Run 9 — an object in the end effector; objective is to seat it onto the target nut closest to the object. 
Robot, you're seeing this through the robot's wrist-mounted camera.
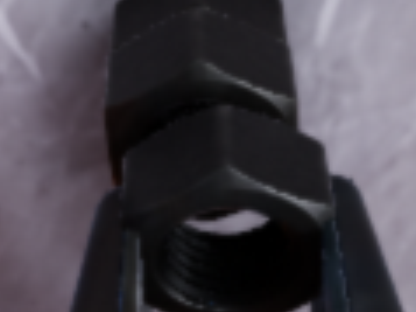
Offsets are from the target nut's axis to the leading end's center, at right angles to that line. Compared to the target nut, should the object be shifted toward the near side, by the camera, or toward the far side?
Toward the near side, 2.1 mm.

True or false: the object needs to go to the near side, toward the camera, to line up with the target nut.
True

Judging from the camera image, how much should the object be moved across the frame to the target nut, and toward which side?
2.6 mm toward the left
